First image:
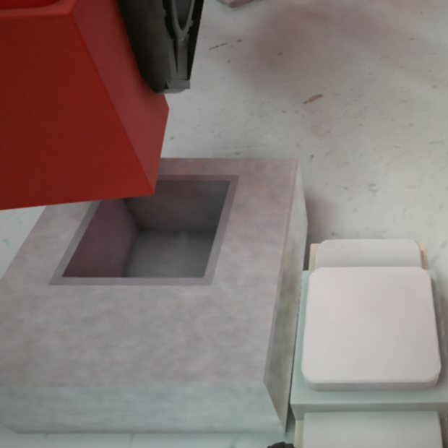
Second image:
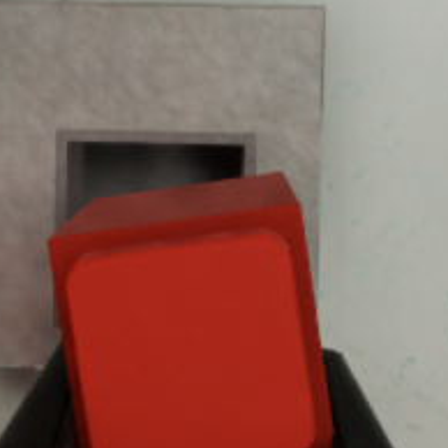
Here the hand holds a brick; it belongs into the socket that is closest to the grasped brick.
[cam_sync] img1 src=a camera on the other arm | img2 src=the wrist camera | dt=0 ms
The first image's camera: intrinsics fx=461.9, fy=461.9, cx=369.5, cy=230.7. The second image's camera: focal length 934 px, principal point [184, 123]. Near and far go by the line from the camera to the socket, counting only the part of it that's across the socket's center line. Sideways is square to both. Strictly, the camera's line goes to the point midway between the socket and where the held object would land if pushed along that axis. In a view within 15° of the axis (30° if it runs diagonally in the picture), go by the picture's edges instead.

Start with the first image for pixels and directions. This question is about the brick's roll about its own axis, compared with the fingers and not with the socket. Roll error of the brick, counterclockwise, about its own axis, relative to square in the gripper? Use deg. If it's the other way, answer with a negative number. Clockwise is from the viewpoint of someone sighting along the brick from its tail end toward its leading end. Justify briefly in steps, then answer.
Across its leading end, its midline runs from [15, 160] to [162, 147]
Square in the fingers, that would run from [20, 152] to [160, 155]
So it's rolled about 10° counterclockwise
=> 10

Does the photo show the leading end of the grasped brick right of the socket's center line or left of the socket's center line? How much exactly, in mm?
Left, 4.8 mm

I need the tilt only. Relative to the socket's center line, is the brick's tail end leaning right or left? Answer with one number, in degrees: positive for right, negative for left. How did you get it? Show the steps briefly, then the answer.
Leading end at [90, 154]
30 mm back along its center line: [18, 24]
If it were straight, that would be at [16, 24]
The difference has a component of 2.3 px right
At about 6.33 px/mm, that's 2.3 / 6.33 = 0.4 mm
Its tail end leans asin(0.4 / 30) = 1° that way, so its leading end points left
=> 1

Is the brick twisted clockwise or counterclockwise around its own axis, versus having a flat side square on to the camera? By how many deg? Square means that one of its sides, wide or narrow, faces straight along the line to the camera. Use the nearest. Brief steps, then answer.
Across its leading end, its midline runs from [15, 160] to [162, 147]
Square to the camera, that would run from [13, 181] to [158, 129]
So it's rolled about 27° clockwise
=> Clockwise, 27 degrees

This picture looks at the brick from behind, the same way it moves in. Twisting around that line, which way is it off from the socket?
Counterclockwise.

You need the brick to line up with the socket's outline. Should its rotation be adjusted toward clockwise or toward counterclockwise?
It should be adjusted toward clockwise.

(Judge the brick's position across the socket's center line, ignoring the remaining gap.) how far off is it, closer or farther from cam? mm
farther, 9.2 mm

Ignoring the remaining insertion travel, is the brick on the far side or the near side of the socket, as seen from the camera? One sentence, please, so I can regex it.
It is on the far side.
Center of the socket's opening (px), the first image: [153, 224]
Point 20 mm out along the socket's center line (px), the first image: [122, 164]
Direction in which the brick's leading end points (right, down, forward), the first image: [-0.02, 0.65, 0.76]
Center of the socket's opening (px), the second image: [154, 231]
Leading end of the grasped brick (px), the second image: [201, 280]
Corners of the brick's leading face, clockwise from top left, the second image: [92, 198], [283, 170], [311, 362], [121, 387]
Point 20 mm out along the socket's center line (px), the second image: [145, 251]
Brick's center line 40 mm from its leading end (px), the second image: [190, 352]
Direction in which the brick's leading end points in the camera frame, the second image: [0.05, -0.05, 1.00]
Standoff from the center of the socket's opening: 19.0 mm
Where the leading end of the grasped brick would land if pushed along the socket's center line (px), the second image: [203, 258]
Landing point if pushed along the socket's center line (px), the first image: [123, 210]
